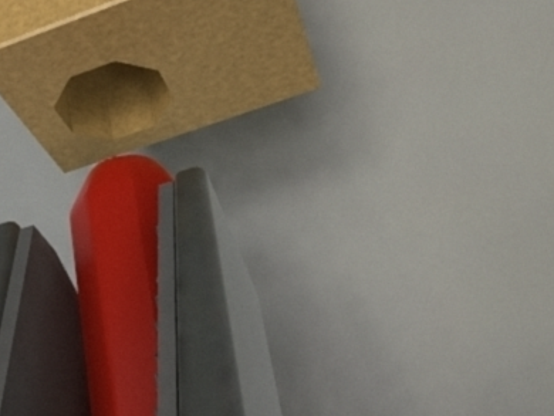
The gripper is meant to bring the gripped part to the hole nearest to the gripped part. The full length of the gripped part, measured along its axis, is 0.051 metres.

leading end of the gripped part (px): (124, 171)
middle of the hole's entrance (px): (113, 102)
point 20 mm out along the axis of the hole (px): (129, 204)
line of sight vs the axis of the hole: 50°
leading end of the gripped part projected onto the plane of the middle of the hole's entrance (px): (113, 102)
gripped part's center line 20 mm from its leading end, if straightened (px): (142, 285)
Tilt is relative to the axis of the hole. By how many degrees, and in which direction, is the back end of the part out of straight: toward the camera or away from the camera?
7°, away from the camera
